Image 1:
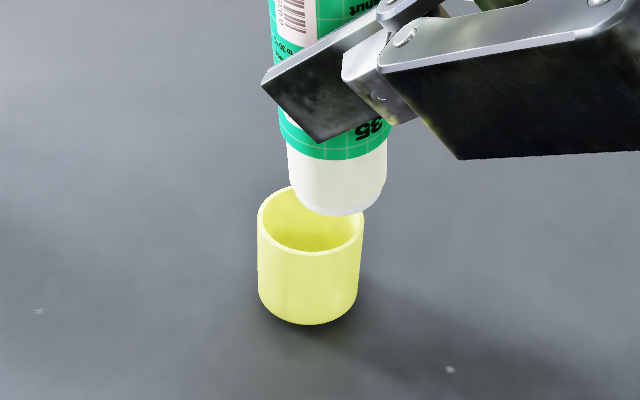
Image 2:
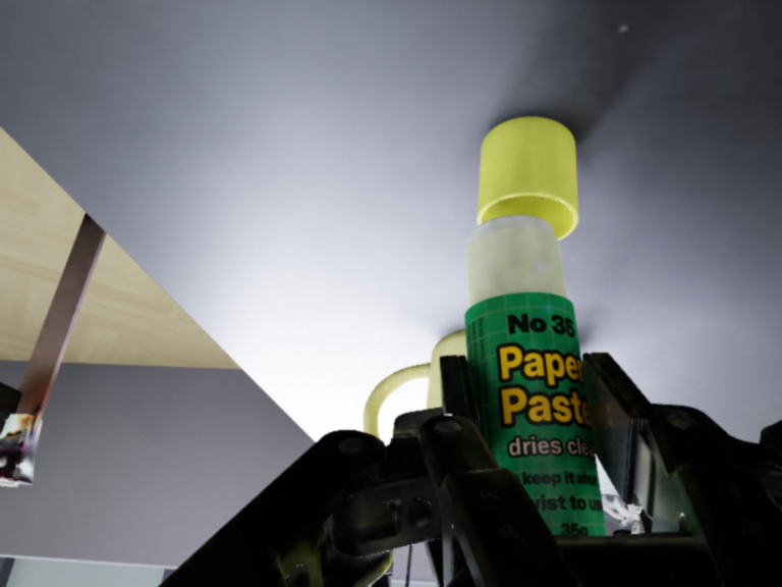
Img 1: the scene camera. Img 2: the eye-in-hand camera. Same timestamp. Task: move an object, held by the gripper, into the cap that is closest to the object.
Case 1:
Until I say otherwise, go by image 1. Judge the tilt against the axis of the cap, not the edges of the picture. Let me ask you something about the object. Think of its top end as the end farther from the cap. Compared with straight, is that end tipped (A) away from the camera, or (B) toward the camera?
B
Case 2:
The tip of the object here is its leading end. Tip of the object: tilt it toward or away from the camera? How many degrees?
Toward, 5.9°
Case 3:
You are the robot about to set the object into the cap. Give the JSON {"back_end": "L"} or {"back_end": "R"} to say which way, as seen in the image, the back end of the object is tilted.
{"back_end": "L"}
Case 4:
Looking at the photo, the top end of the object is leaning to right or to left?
left
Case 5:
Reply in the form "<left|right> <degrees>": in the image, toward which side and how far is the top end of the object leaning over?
left 4.2
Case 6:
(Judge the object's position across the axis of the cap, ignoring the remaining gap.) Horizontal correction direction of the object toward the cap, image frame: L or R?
L
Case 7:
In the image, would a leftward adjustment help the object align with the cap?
Yes
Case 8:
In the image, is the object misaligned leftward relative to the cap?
No
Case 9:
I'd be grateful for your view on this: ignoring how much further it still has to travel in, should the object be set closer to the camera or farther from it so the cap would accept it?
closer
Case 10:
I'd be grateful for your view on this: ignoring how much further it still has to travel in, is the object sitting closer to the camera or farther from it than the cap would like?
farther
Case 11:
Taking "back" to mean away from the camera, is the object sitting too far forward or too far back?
too far back
